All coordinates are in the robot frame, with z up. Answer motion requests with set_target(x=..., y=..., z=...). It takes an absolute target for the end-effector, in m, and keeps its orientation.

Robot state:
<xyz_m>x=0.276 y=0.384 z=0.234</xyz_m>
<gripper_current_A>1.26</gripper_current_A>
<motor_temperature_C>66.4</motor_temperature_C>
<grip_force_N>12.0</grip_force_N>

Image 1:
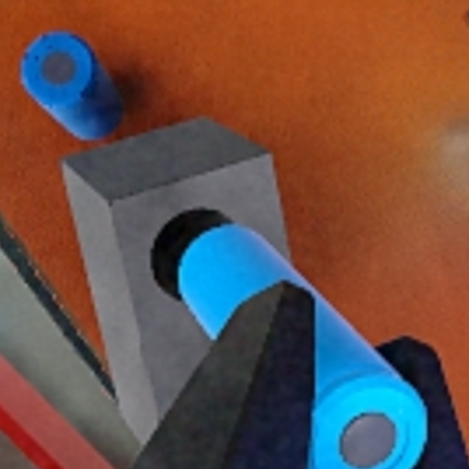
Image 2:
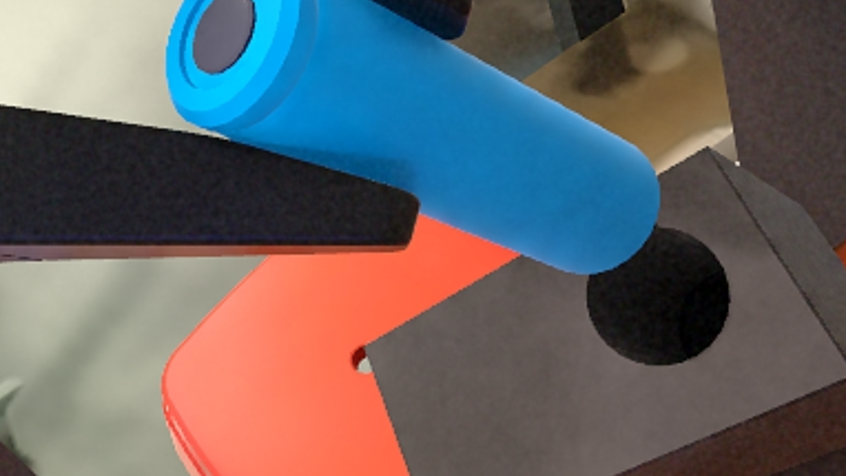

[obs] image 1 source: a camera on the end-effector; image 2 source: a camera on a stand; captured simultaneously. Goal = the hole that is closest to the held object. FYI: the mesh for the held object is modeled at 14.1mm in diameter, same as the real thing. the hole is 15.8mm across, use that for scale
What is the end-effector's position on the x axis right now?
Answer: 0.276
